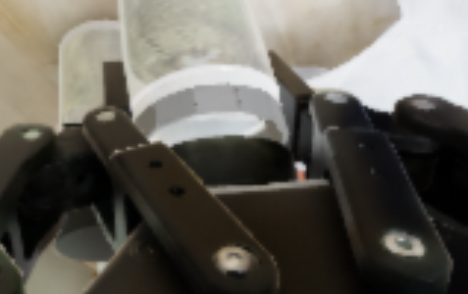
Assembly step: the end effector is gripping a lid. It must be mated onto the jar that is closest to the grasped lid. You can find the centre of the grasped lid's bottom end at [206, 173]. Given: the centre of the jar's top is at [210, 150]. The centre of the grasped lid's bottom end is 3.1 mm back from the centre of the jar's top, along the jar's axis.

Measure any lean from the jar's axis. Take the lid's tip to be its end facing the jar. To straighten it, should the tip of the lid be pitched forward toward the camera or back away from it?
The tip should be pitched back away from the camera.
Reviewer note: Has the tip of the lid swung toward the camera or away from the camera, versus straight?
The tip has swung 3° toward the camera.
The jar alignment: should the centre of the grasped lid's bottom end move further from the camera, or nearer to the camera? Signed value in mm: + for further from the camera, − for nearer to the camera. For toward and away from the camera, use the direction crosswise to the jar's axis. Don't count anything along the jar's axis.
-7.8
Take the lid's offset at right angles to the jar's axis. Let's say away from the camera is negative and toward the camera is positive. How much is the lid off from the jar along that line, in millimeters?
-7.8 mm
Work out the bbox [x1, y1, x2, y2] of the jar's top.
[136, 110, 287, 183]
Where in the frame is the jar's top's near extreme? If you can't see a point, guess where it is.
[203, 112]
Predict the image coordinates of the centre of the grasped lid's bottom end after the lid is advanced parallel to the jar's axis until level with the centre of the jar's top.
[204, 163]
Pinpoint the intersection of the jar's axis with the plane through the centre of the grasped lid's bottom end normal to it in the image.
[212, 160]
